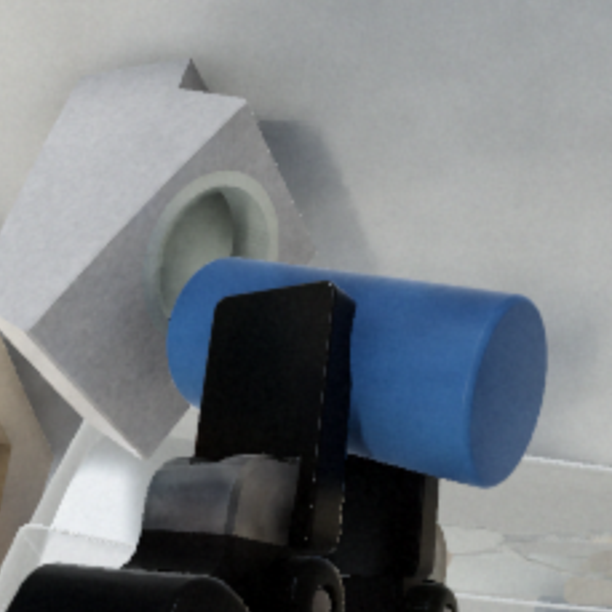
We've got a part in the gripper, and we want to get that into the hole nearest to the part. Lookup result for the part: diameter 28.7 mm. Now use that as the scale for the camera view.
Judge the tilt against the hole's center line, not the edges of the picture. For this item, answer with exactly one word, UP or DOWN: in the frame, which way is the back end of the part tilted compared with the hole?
UP

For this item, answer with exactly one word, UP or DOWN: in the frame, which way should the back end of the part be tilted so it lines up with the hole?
DOWN

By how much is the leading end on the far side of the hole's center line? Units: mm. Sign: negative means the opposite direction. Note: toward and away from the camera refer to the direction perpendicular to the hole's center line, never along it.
-0.7

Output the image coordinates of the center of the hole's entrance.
[215, 260]

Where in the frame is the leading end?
[221, 334]

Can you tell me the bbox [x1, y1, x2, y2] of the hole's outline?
[155, 185, 268, 333]

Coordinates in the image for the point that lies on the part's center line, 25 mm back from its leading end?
[330, 356]

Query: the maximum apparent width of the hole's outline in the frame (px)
153

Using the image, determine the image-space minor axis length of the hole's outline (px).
106

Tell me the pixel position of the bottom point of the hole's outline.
[186, 331]

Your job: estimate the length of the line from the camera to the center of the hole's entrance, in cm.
15.5 cm

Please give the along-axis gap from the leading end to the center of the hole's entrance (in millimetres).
9.4

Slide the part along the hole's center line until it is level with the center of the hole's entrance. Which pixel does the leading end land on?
[188, 319]

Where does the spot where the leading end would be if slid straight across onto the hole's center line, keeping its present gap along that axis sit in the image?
[249, 273]

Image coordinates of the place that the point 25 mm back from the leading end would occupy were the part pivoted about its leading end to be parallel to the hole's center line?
[324, 381]

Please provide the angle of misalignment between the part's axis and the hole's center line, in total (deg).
9.5

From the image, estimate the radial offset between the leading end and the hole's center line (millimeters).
12.3
